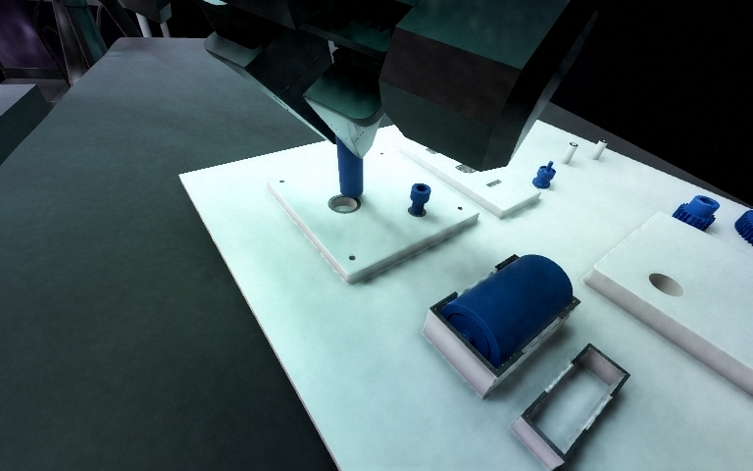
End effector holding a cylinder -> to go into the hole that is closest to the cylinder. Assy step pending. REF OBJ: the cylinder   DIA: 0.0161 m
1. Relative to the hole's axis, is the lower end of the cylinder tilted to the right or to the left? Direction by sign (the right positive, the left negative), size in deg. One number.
3

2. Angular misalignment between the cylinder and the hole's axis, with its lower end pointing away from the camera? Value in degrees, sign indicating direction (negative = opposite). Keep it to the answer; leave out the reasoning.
13

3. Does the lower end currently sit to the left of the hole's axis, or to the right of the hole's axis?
right

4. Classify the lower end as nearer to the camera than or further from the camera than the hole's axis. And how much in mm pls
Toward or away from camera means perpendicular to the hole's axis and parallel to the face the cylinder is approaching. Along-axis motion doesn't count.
9.9 mm further
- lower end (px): [351, 189]
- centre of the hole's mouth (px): [344, 203]
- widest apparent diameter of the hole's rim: 26 px
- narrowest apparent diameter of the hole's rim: 15 px
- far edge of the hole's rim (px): [344, 196]
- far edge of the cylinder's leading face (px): [351, 181]
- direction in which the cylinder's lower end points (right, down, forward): [-0.04, 0.59, 0.81]
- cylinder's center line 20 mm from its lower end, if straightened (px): [352, 164]
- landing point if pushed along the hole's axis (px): [351, 195]
